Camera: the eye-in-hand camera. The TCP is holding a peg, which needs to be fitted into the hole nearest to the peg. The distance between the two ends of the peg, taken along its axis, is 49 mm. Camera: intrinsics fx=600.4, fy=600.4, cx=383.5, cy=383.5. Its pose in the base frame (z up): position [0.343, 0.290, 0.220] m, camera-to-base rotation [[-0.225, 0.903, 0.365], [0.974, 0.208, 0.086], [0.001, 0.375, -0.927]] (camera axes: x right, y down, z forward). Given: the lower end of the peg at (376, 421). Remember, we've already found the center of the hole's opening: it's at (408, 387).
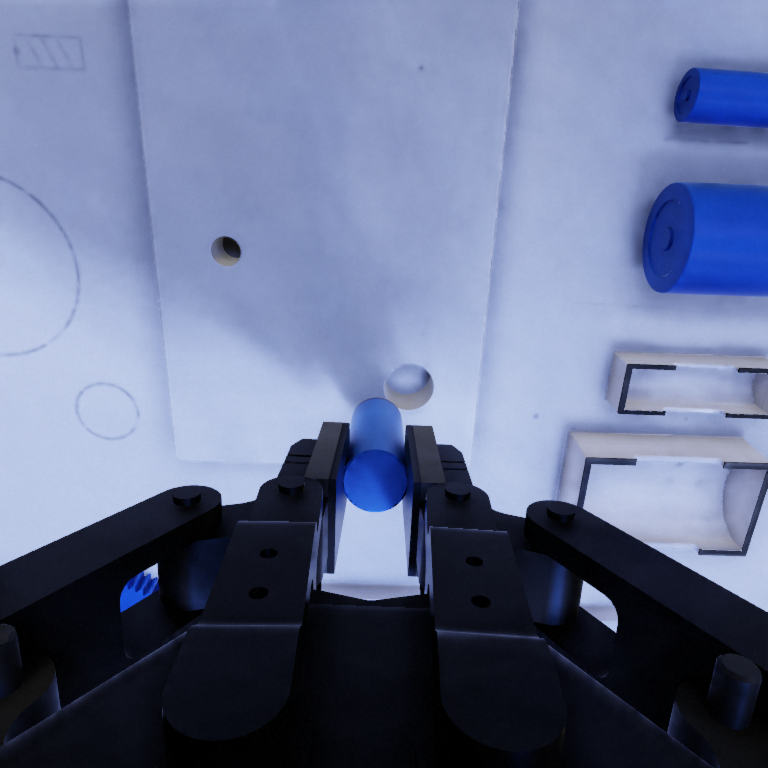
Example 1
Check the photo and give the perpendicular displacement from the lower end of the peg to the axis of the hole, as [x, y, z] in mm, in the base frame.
[-7.6, 9.2, 0.0]
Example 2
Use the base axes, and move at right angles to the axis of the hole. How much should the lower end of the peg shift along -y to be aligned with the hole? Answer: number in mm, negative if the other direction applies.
-9
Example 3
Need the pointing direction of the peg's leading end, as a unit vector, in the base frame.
[0.14, 0.03, -0.99]
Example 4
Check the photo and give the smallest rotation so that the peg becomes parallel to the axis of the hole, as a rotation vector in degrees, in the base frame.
[-2, 8, 0]
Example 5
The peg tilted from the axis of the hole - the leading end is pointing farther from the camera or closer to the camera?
Farther
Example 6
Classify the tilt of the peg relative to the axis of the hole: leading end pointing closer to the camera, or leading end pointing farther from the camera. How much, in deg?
Farther, 8°
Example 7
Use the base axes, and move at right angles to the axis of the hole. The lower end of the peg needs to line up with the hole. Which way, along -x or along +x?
-x
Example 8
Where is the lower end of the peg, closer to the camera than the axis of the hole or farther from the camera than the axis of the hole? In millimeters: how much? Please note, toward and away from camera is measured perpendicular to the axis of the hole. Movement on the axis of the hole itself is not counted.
Farther, 5 mm
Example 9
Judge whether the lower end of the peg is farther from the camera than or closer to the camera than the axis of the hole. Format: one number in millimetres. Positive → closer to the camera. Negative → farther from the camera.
-5
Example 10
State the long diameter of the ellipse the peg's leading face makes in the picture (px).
51 px
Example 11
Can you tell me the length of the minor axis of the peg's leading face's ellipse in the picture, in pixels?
48 px
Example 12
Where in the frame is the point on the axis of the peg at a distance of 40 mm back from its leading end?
(375, 468)
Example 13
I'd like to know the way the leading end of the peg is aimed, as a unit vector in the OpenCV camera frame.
[0.00, -0.24, 0.97]
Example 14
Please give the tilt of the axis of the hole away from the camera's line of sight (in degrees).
22°
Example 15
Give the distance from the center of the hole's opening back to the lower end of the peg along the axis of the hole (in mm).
15 mm
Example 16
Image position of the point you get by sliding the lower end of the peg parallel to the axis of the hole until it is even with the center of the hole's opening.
(377, 401)
